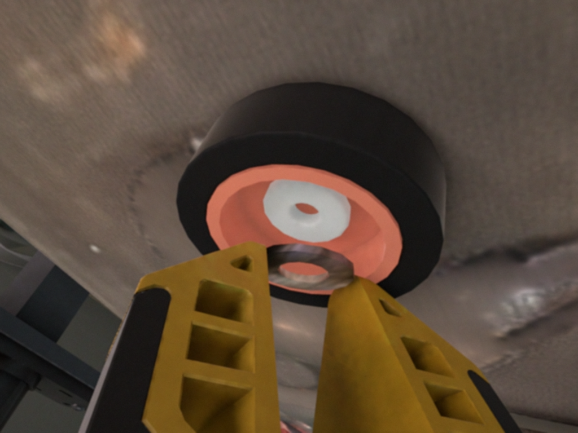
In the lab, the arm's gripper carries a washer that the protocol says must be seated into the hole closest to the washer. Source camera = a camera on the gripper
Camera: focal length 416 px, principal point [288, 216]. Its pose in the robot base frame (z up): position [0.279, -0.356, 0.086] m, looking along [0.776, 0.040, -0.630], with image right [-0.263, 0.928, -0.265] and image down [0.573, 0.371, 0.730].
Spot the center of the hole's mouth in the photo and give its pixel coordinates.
[297, 240]

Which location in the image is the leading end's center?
[304, 265]

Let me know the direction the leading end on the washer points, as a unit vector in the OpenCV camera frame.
[0.13, -0.86, 0.49]

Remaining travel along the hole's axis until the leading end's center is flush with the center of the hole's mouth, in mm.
4 mm

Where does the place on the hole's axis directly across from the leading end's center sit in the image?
[293, 252]

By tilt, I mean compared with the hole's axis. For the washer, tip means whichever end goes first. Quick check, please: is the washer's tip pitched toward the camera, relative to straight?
Yes

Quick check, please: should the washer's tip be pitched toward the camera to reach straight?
No

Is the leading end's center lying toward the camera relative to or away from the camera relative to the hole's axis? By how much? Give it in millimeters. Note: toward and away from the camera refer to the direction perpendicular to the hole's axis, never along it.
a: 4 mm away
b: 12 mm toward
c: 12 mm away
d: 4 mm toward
a

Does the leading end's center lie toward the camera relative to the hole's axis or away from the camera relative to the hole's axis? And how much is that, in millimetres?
4 mm away

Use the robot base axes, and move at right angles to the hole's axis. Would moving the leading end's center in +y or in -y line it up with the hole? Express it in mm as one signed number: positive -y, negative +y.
+4

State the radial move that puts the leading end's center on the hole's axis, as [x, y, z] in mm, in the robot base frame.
[-3.9, -4.1, 0.0]

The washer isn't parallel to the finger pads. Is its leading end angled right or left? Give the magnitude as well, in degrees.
Hard to tell from this view: probably between 14 degrees left and 19 degrees right. A closer look or another angle would help.

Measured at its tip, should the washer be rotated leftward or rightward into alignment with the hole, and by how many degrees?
Rightward, 9°
